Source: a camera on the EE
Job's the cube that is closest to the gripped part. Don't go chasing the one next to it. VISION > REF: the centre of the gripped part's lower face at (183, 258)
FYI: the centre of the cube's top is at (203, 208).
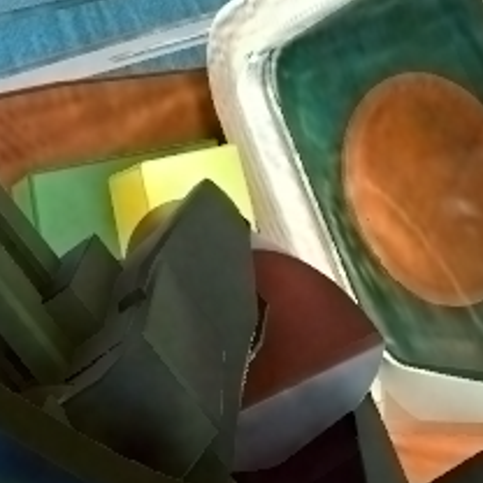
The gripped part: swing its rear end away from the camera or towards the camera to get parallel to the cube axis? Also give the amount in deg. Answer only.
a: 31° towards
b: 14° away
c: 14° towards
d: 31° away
b
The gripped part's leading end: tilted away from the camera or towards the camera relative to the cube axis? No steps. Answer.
away
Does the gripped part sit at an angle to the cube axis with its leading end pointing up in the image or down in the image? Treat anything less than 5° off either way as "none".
up
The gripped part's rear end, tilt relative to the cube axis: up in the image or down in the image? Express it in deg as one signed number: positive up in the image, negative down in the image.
-10
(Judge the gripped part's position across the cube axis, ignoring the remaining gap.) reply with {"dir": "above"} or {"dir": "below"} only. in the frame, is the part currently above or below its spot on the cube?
{"dir": "below"}
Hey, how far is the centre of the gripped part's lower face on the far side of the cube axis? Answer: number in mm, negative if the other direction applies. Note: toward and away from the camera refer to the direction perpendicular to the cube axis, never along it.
-12.7
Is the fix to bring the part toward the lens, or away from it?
Away from the lens, 12.7 mm.
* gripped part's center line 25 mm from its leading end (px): (204, 284)
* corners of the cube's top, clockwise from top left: (139, 161), (237, 141), (265, 254), (163, 285)
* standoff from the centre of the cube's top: 13.2 mm
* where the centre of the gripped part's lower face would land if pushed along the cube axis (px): (163, 260)
